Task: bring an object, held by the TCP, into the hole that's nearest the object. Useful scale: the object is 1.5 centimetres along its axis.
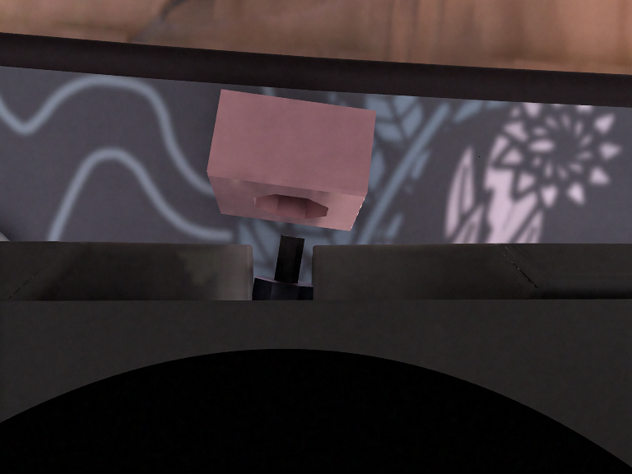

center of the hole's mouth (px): (291, 207)
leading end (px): (292, 236)
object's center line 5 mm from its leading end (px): (287, 268)
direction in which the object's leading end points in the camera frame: [0.16, -0.99, -0.01]
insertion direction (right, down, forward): [0.12, -0.96, 0.24]
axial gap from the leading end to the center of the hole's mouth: 2.9 mm
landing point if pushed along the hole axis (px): (295, 218)
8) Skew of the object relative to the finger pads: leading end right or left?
right
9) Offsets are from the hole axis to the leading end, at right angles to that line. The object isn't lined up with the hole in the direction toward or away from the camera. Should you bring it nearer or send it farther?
Nearer
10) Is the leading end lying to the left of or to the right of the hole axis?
right
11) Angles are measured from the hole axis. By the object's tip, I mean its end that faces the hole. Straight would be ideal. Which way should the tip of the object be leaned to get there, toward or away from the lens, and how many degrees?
Away from the lens, 14°
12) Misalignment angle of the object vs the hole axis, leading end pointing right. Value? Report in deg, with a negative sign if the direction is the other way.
1
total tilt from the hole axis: 14°
